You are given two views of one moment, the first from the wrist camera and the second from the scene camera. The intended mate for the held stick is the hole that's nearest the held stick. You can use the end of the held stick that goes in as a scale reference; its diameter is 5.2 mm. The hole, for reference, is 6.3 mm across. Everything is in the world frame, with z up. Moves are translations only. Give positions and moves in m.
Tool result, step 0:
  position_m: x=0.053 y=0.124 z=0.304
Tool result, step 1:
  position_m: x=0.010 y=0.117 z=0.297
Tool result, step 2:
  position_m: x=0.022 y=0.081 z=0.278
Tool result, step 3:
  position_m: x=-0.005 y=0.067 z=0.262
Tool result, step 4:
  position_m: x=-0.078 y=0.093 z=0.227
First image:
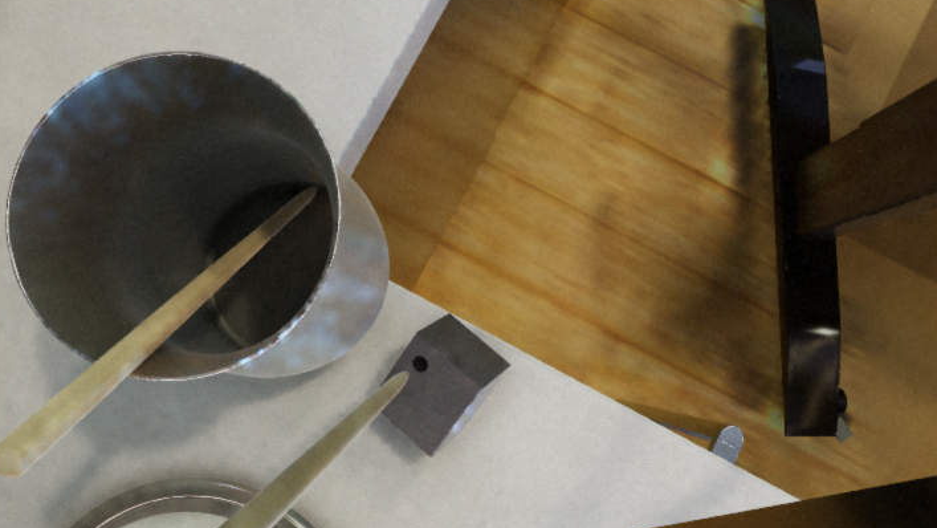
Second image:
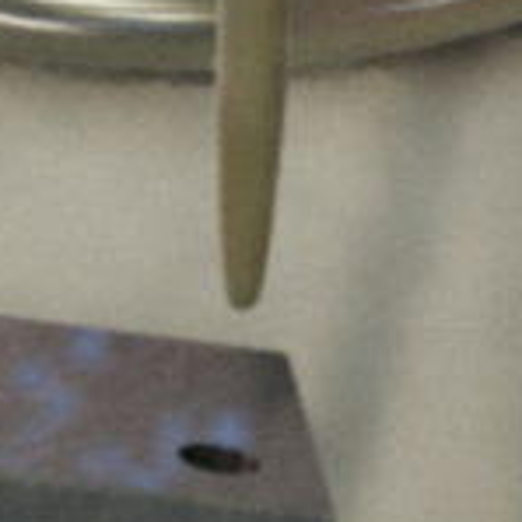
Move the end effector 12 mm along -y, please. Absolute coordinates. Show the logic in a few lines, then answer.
Now at x=-0.078 y=0.093 z=0.227
Move by x=0.000 y=-0.012 z=0.000
x: -0.078 + 0.000 = -0.078
y: 0.093 - 0.012 = 0.081
z: 0.227 + 0.000 = 0.227
So: x=-0.078 y=0.081 z=0.227
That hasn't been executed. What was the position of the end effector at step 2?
x=0.022 y=0.081 z=0.278
